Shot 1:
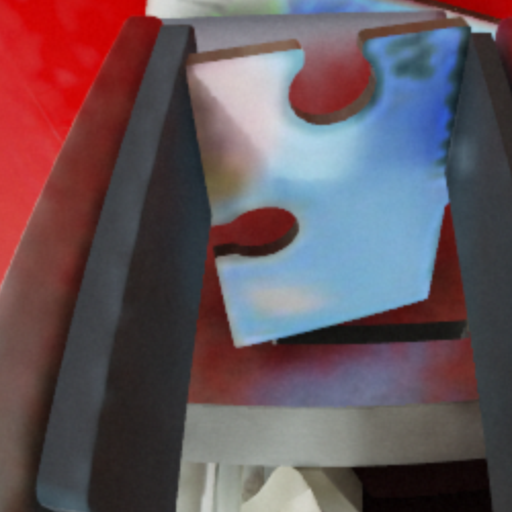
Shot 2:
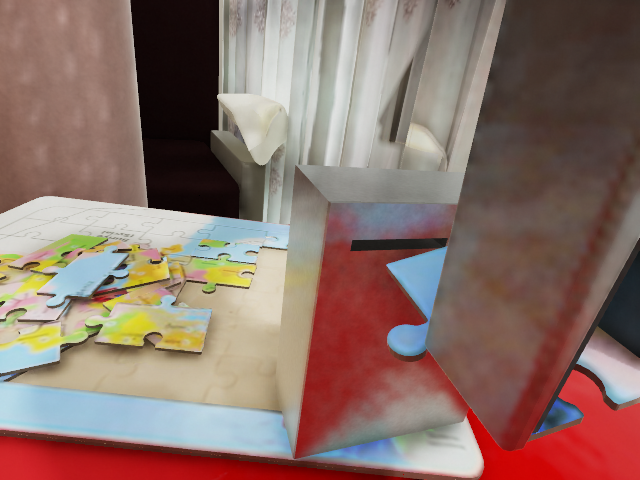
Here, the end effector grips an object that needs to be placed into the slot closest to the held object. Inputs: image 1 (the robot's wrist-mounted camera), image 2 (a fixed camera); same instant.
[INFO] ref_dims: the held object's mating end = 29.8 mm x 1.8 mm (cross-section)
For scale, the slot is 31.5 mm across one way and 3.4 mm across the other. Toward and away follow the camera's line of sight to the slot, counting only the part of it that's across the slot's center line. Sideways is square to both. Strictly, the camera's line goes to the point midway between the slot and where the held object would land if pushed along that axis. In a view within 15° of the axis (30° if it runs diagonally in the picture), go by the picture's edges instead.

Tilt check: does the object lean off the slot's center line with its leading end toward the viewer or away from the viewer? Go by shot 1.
toward
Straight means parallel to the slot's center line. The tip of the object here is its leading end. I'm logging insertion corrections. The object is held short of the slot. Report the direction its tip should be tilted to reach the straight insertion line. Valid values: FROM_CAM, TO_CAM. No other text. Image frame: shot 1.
FROM_CAM
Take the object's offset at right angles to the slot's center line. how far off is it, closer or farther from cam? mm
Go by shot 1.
closer, 1.6 mm
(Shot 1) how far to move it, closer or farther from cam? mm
farther, 1.6 mm
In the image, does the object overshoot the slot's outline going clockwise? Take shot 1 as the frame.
No.
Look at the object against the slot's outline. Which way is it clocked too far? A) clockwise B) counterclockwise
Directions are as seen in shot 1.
B
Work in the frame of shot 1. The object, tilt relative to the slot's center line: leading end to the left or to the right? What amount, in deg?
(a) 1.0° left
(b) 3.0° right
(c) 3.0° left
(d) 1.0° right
c
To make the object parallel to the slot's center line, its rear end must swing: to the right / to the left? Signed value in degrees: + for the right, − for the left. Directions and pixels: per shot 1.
-3.0
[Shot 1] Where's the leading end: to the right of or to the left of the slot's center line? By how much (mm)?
left, 6.2 mm
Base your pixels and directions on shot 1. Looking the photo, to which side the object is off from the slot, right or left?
Left
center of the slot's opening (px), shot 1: [370, 334]
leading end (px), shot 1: [330, 322]
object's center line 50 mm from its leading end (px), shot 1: [339, 38]
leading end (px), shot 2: [435, 250]
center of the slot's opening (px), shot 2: [401, 244]
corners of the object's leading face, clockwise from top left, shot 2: [385, 260], [483, 235], [482, 240], [385, 266]
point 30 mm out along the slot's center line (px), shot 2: [468, 306]
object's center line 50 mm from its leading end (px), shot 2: [595, 415]
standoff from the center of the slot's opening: 7.4 mm
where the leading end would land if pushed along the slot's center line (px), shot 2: [420, 239]
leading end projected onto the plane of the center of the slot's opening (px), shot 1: [331, 343]
